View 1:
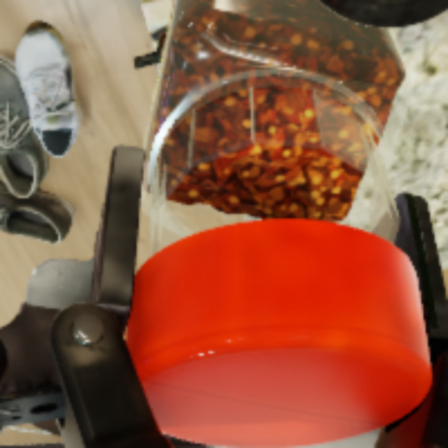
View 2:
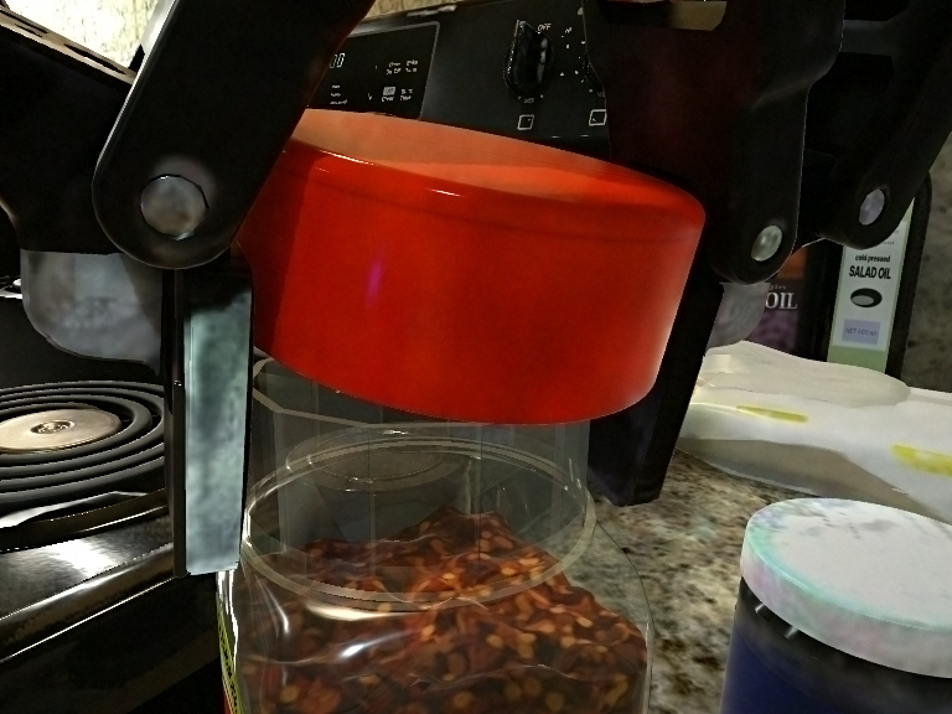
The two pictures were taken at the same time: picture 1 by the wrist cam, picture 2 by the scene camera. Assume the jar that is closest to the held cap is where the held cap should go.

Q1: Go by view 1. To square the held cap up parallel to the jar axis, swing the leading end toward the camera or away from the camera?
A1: away
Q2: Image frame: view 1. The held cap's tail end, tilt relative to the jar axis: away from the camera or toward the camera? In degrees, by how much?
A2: 14 deg away
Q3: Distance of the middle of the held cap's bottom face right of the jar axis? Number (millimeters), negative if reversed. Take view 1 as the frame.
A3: -1
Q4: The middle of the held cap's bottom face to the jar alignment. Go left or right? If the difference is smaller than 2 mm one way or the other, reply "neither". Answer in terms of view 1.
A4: neither
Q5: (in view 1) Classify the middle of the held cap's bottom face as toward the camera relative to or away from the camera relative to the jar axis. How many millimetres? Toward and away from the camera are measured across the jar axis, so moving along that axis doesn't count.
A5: 8 mm away
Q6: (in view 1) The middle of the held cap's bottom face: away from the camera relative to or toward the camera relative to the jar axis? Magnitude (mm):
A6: 8 mm away
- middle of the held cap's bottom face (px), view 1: (273, 301)
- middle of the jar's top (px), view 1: (274, 241)
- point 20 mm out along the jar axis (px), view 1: (278, 317)
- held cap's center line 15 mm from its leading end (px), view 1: (276, 371)
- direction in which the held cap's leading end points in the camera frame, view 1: [-0.02, -0.72, 0.69]
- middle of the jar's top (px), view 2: (418, 371)
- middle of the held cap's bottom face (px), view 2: (451, 318)
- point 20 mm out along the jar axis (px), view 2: (418, 233)
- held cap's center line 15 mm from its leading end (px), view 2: (471, 209)
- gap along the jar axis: 9 mm
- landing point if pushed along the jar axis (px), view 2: (450, 382)
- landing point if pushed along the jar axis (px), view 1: (271, 268)
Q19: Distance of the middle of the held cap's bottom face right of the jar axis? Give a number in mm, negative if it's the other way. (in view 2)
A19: 5
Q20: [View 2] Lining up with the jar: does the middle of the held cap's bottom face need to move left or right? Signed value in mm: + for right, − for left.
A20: -5
